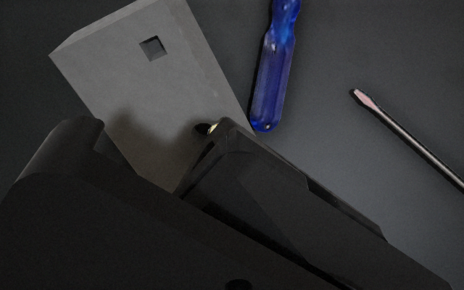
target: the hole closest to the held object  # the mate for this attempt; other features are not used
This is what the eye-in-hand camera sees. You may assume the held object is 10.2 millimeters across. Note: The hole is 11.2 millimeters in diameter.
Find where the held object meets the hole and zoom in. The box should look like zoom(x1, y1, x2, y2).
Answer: zoom(170, 70, 270, 170)
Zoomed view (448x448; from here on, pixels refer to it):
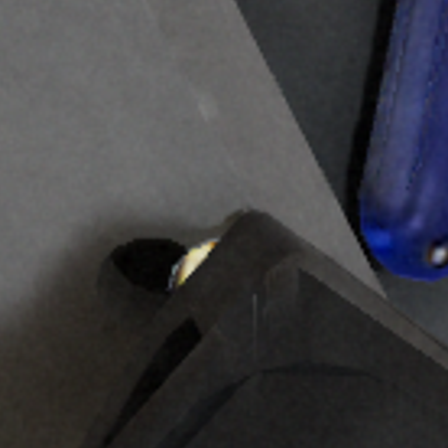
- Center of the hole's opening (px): [156, 289]
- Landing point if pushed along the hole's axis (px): [224, 275]
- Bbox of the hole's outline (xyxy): [96, 237, 215, 339]
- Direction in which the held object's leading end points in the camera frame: [-0.10, -0.50, 0.86]
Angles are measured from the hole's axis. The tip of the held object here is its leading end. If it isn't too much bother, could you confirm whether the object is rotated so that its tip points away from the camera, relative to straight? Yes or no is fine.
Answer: Yes
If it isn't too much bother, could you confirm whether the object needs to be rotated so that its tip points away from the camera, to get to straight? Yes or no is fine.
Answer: No
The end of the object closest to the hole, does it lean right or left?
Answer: It leans left.
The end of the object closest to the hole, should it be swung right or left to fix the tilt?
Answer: It should be swung right.
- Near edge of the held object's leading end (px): [232, 229]
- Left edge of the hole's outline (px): [95, 278]
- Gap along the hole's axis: 0.6 mm
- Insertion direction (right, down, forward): [0.06, -0.57, 0.82]
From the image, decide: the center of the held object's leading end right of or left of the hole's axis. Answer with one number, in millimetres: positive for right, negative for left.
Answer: 5.9
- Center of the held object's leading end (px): [223, 279]
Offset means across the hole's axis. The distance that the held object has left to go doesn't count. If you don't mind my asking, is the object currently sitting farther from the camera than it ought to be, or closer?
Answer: closer
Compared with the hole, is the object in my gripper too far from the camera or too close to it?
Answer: It's too close to the camera.
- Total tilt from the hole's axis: 10°
